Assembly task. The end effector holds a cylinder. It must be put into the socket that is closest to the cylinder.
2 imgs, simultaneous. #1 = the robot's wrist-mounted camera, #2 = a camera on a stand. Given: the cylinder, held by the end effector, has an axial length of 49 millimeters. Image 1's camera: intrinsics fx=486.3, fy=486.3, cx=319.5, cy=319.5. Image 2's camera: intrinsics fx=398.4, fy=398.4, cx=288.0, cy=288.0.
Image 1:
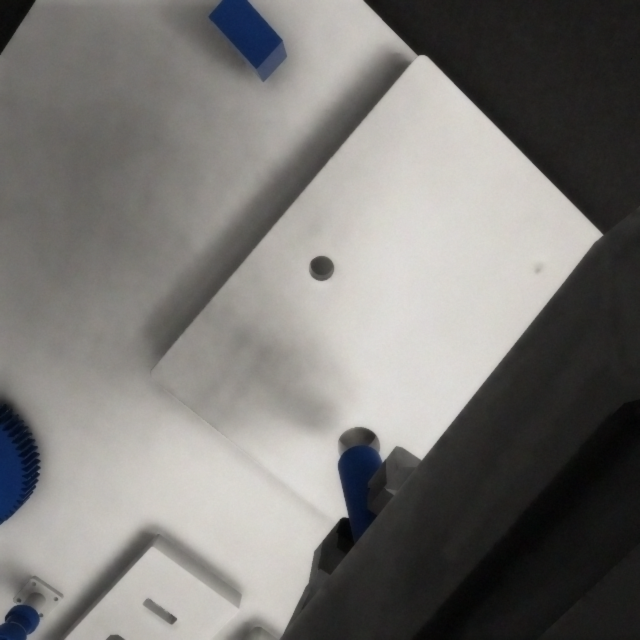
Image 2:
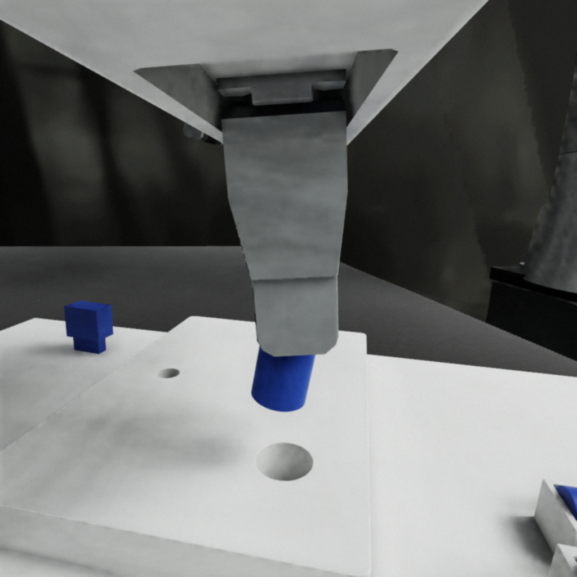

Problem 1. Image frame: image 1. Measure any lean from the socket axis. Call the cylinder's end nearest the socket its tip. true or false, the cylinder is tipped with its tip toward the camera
true
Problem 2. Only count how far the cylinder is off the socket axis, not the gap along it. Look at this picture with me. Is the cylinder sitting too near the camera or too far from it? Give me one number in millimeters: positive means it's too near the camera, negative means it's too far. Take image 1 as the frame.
+3.5 mm
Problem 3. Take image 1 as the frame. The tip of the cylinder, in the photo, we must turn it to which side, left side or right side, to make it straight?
right
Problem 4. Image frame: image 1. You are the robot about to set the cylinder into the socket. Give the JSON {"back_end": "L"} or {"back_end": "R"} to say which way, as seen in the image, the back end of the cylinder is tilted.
{"back_end": "R"}
